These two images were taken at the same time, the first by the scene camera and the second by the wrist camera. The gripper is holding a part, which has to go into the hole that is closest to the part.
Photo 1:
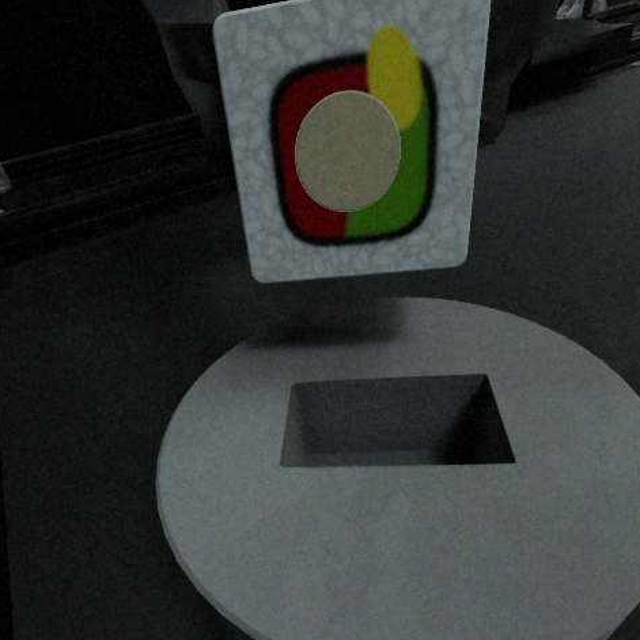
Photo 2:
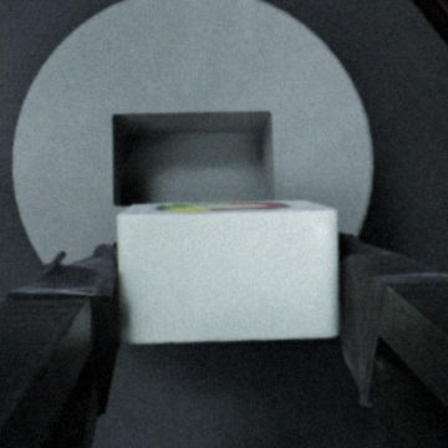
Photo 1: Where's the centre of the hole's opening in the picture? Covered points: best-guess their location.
[389, 417]
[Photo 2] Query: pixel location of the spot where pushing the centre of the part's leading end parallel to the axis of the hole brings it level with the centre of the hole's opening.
[217, 257]
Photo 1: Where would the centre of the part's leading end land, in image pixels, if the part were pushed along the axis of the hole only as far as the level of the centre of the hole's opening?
[360, 342]
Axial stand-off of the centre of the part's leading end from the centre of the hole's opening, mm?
18.9 mm
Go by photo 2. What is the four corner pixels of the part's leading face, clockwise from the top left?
[132, 204], [306, 199], [307, 297], [135, 301]
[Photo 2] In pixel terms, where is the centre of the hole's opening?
[193, 158]
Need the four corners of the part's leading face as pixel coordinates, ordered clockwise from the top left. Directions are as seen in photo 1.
[271, 256], [445, 240], [465, 268], [253, 286]
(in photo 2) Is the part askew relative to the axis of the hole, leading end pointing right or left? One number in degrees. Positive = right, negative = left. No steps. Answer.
0
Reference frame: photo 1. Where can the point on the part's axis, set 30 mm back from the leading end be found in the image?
[346, 67]
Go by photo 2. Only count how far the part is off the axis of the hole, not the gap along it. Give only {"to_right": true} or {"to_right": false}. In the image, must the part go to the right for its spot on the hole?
{"to_right": false}
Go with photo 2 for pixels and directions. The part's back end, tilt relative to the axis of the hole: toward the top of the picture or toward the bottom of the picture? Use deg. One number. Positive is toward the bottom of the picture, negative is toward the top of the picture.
11
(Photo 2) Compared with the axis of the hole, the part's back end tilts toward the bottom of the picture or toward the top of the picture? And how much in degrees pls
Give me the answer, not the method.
Down, 11°
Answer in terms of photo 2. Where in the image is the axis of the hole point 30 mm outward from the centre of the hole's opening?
[194, 129]
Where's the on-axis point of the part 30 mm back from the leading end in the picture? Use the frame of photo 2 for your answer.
[229, 271]
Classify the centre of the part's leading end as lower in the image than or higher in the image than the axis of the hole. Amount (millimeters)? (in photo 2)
Lower, 23.6 mm
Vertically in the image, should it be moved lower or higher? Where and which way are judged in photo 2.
Higher
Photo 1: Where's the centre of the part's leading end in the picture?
[356, 261]
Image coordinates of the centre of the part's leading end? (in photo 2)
[220, 250]
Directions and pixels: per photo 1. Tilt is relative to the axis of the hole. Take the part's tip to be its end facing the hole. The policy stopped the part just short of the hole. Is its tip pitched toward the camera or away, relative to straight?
Its tip is pitched toward the camera.
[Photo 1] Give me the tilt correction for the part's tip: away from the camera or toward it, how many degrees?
Away from the camera, 11°
